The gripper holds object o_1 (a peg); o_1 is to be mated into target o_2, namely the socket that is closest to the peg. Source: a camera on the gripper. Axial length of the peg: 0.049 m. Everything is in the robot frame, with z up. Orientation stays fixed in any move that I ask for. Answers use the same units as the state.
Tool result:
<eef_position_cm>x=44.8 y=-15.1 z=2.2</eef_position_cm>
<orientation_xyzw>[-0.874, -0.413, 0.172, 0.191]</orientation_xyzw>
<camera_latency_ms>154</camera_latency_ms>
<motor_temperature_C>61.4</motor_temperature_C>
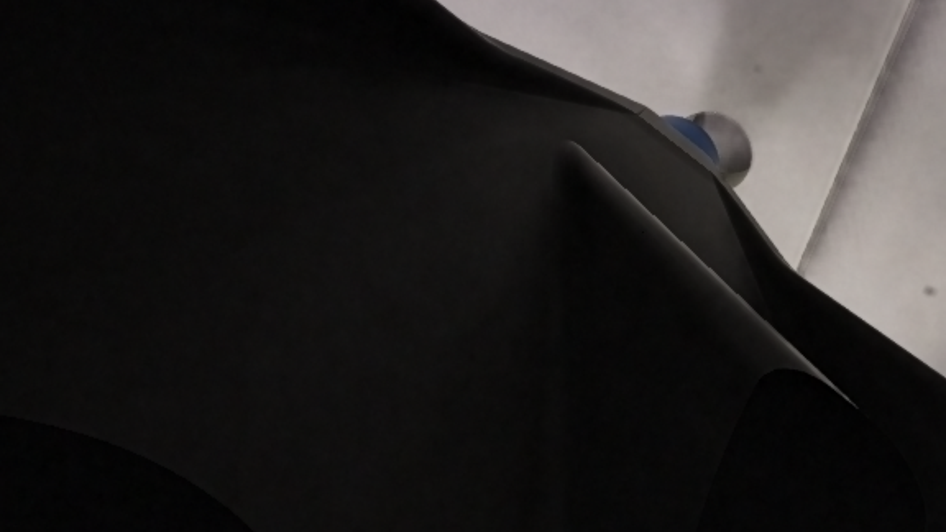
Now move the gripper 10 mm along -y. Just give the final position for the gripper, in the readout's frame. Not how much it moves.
x=44.8 y=-16.1 z=2.2
